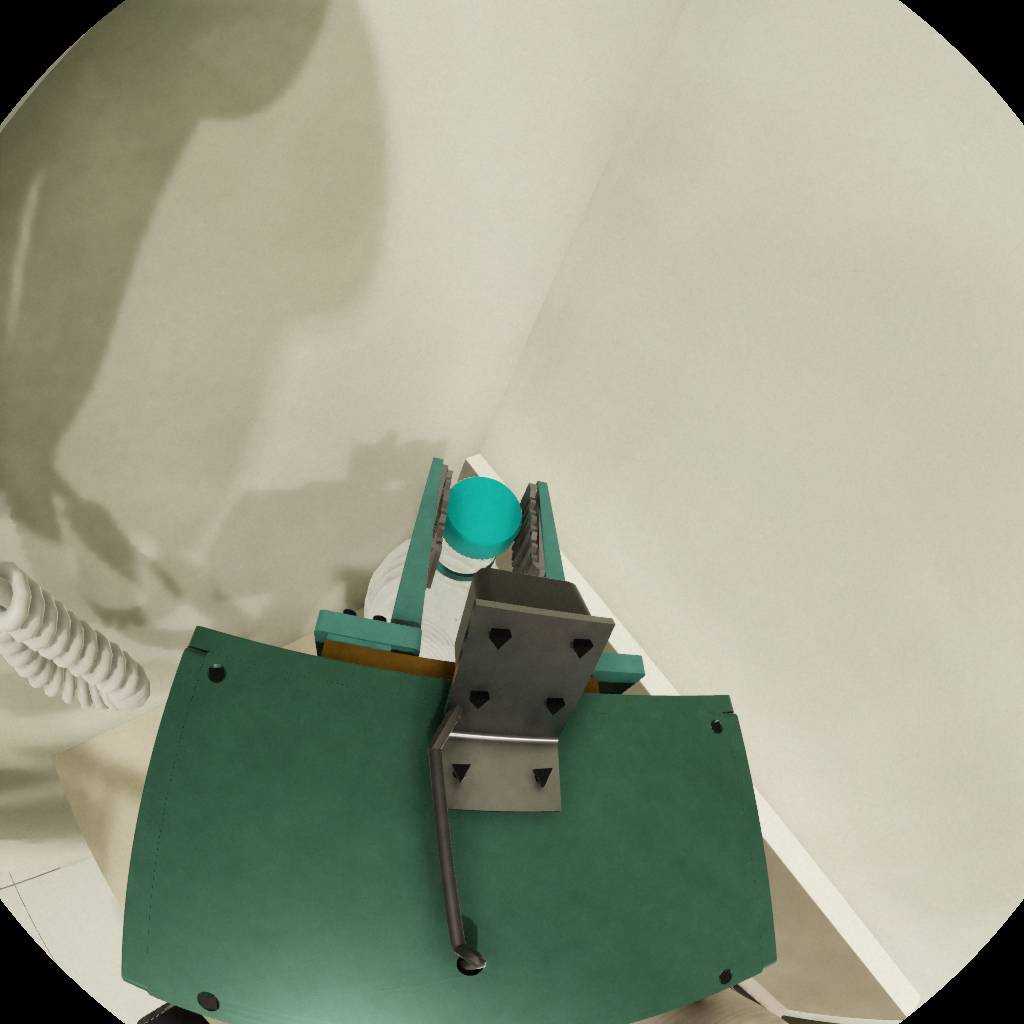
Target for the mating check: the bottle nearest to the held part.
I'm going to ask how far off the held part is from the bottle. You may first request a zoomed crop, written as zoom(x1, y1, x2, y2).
zoom(410, 450, 540, 580)
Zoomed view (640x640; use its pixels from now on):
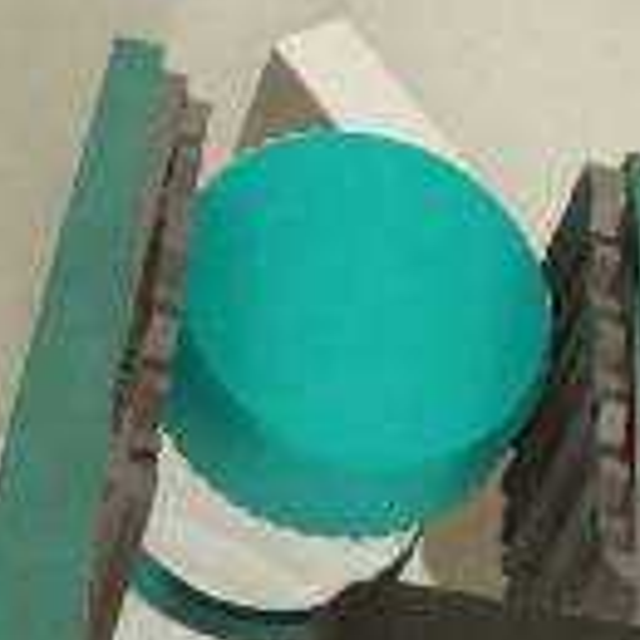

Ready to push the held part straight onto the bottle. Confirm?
Not yet. Swing the held part's back end 8° further from the camera, pivoting on its bottom. Move the held part 2 mm to the left and 3 mm nearer to the camera. Then guide it straight on.
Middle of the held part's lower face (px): (332, 361)
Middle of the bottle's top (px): (293, 398)
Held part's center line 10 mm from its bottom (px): (361, 302)
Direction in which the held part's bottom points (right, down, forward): [-0.29, 0.48, 0.83]
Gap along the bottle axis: 4 mm
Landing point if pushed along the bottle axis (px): (321, 384)
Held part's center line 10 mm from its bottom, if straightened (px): (366, 288)
